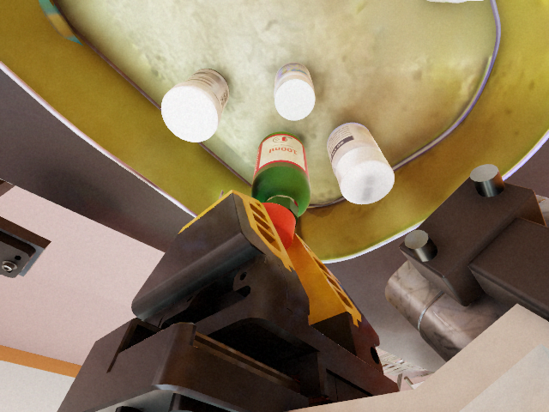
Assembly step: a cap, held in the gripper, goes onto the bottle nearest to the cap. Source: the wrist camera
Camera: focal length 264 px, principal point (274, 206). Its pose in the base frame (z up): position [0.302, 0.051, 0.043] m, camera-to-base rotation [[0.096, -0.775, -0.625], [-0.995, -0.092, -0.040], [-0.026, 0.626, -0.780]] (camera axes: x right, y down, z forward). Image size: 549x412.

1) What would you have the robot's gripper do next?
Tilt the cap's back end 9 degrees right and 8 degrees toward the camera, pivoting on its leading end. Move the cap 4.6 mm right and 6.0 mm away from the camera. Then guide it straight on.
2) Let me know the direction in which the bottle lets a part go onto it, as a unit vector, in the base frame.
[0.00, 0.00, -1.00]
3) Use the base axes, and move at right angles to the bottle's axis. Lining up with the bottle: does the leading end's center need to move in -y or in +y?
-y
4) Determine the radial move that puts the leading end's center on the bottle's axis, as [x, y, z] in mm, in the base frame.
[-5.6, -5.0, 0.0]
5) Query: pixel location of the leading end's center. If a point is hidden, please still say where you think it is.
(271, 218)
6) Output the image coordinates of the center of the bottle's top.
(279, 221)
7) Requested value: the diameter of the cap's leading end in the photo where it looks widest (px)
48 px
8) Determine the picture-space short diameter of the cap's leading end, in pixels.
31 px
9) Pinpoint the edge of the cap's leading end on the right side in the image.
(295, 222)
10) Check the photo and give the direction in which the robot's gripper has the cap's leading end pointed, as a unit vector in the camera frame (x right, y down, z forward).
[0.19, -0.71, 0.68]
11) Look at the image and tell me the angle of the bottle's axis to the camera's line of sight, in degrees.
42 degrees
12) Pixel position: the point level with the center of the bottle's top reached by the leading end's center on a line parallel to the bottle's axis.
(272, 213)
